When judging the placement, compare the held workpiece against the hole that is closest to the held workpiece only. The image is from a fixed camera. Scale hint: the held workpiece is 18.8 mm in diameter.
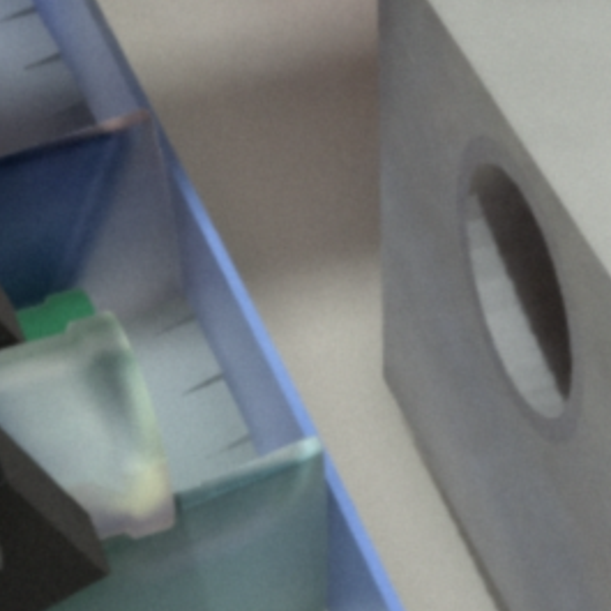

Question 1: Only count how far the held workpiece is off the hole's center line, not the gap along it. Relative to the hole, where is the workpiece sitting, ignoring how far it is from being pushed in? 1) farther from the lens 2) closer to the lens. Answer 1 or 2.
1
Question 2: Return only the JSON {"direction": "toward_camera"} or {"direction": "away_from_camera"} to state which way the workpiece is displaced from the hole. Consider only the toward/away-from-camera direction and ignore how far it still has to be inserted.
{"direction": "away_from_camera"}
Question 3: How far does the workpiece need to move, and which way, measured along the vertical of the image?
2.0 mm toward the top
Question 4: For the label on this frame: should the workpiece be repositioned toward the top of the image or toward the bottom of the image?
Top
